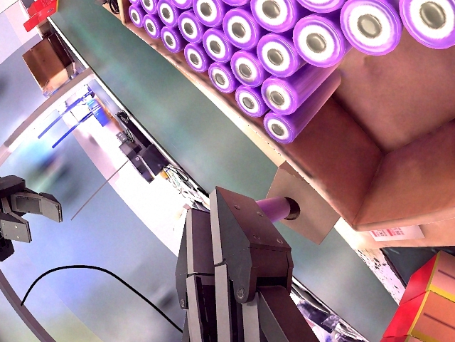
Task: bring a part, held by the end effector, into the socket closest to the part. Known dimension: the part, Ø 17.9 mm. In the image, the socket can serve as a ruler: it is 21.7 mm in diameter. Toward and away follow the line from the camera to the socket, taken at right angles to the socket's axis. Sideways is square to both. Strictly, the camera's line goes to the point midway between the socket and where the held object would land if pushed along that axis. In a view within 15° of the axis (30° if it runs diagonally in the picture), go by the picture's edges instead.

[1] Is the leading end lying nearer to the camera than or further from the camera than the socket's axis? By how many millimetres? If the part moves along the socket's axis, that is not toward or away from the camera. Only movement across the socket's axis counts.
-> nearer, 1.2 mm
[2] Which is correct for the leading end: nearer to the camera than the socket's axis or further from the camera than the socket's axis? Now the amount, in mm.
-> nearer, 1.2 mm
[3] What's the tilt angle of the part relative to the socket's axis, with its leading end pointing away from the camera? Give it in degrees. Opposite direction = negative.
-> 14
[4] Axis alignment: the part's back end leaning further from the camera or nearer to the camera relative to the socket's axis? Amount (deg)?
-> nearer, 14°
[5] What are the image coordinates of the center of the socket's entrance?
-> (287, 209)
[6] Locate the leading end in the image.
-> (280, 207)
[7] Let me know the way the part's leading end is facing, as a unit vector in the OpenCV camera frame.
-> [0.67, -0.01, 0.74]
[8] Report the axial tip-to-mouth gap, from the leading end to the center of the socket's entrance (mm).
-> 5.4 mm
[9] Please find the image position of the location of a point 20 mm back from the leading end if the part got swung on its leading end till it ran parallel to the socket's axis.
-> (269, 221)
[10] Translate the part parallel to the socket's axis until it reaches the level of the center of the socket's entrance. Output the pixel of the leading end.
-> (283, 204)
